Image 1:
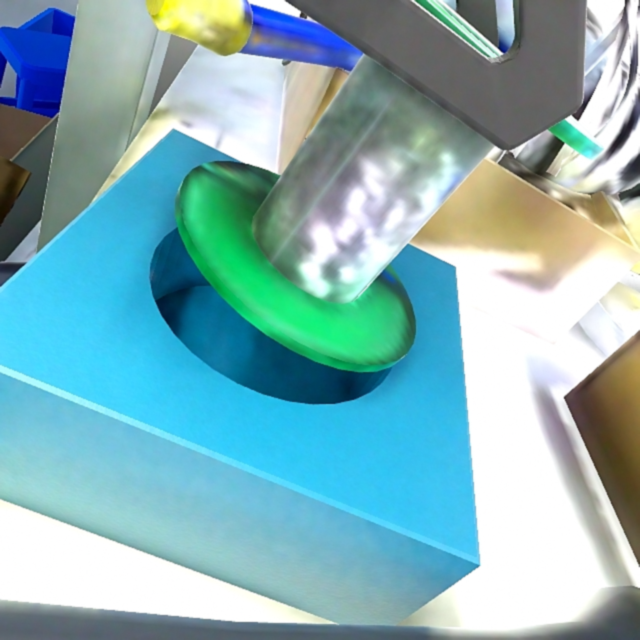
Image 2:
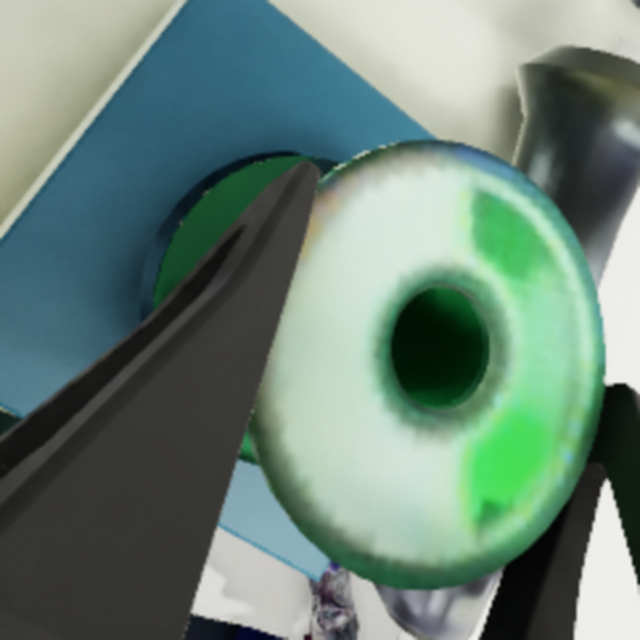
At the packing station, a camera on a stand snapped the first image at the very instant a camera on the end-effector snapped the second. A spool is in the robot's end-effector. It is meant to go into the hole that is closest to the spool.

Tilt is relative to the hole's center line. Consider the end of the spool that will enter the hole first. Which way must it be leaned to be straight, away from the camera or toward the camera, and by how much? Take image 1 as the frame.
Away from the camera, 4°

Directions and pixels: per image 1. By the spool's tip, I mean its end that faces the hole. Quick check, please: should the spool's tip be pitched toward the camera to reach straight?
No

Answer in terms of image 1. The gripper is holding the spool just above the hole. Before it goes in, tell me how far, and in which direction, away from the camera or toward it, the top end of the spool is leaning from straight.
4 degrees, away from the camera

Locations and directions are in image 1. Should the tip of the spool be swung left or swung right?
It should be swung right.

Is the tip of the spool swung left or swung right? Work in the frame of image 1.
It's swung left.
